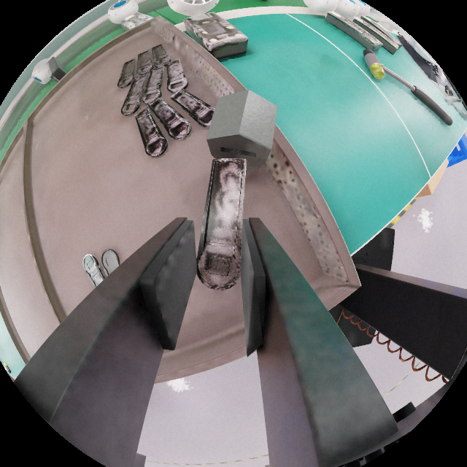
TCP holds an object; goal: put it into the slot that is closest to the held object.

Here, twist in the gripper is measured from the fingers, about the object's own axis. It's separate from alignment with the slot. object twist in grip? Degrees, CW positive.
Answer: -11°

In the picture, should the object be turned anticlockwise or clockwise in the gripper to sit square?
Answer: clockwise

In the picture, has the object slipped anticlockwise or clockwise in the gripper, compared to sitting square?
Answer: anticlockwise

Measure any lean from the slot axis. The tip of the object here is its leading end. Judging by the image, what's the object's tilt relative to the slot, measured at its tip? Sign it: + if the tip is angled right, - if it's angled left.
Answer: -5°

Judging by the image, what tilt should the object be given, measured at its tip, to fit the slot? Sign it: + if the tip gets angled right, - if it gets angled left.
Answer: 5°

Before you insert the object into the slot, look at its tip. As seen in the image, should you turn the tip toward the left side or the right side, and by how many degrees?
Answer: The right side, 5 degrees

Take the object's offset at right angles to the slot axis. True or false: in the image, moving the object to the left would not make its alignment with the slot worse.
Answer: False

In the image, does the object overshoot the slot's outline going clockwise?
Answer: No.

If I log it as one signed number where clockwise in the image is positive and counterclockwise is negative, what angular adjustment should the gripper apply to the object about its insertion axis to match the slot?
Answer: 9°

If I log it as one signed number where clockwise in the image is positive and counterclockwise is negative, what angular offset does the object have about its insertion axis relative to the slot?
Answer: -9°
